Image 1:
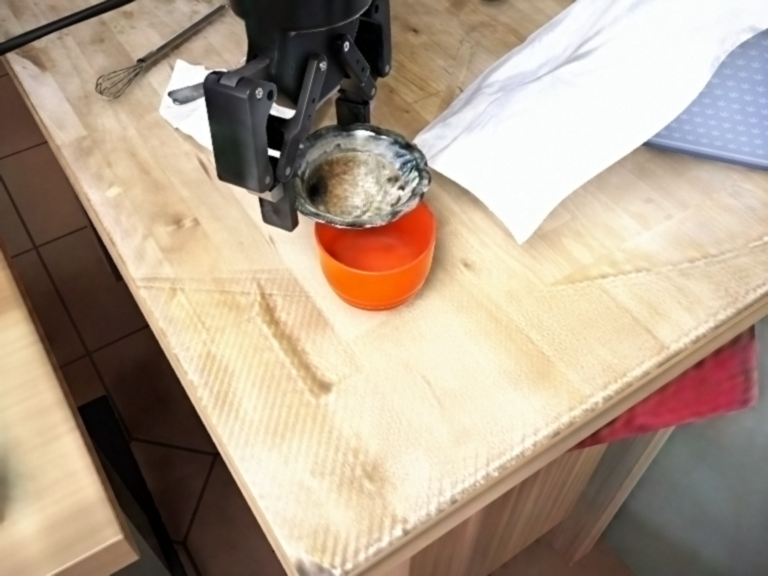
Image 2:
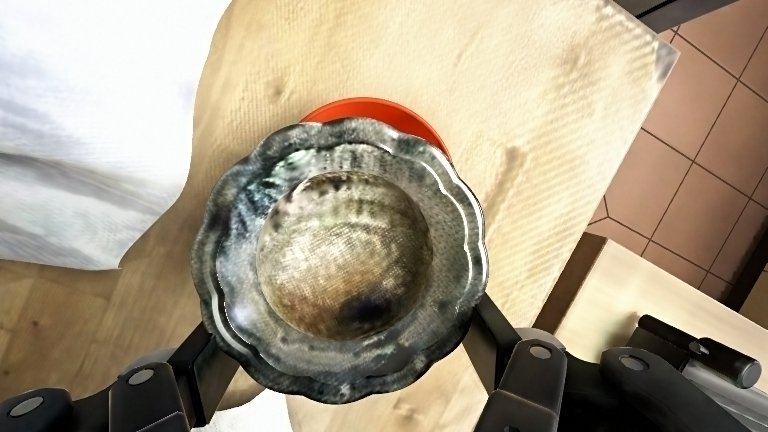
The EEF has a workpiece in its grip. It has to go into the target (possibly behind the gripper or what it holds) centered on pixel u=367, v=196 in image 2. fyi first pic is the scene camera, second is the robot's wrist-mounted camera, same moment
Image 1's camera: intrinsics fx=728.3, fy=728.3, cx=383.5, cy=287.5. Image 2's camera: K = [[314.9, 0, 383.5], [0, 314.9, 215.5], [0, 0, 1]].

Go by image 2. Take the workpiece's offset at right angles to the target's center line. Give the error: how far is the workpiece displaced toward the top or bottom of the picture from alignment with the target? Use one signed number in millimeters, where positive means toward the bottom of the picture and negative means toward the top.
+20 mm

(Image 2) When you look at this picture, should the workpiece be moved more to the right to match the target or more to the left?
right

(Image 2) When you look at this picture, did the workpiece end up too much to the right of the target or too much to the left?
left
